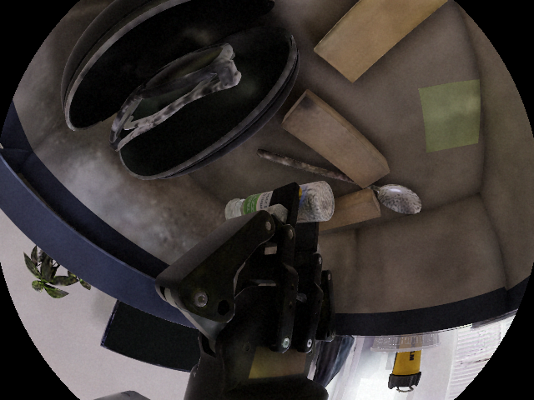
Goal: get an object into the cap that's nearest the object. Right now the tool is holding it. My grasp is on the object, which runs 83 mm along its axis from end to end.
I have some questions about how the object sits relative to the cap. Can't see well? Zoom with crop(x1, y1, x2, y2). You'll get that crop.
crop(210, 140, 320, 250)
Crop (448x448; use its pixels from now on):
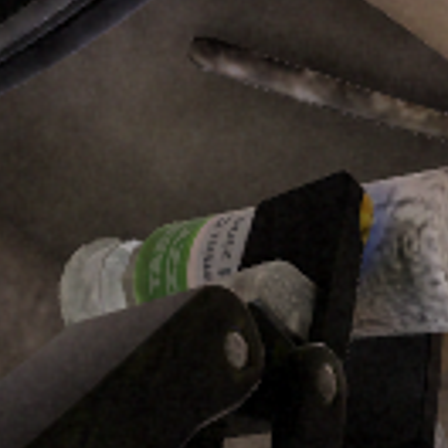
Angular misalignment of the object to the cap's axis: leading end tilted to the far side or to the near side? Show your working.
If it were straight, the object would be seen about 46° from end-on
It's seen about 41° from end-on
Its back end leans 46 - 41 = 5° to the near side, so its leading end points to the far side
=> Far side
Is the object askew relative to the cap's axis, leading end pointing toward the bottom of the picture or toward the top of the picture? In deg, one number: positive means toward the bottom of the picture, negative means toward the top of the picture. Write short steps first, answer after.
Leading end at (159, 287)
50 mm back along its center line: (324, 266)
If it were straight, that would be at (326, 224)
The difference has a component of 38.1 px toward the bottom of the picture
At about 5.02 px/mm, that's 38.1 / 5.02 = 7.6 mm
Its back end leans asin(7.6 / 50) = 9° that way, so its leading end points toward the top of the picture
=> -9
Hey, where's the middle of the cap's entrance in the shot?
(143, 295)
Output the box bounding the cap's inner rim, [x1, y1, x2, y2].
[100, 242, 182, 348]
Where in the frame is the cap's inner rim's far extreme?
(178, 281)
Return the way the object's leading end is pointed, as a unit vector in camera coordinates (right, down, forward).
[-0.71, 0.12, 0.69]
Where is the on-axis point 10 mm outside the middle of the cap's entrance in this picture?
(170, 284)
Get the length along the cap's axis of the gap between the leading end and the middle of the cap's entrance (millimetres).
6.2 mm
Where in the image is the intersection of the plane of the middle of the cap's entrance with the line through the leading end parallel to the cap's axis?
(142, 293)
